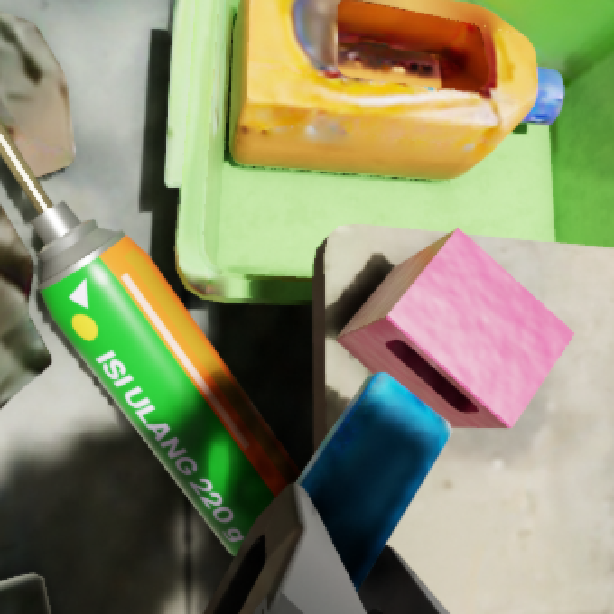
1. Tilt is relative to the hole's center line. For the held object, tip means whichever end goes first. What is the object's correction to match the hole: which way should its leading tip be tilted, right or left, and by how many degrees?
Right, 4 degrees
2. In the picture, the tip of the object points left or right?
left
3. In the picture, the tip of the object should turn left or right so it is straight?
right
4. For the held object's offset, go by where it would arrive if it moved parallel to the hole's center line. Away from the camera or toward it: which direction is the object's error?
Toward the camera.
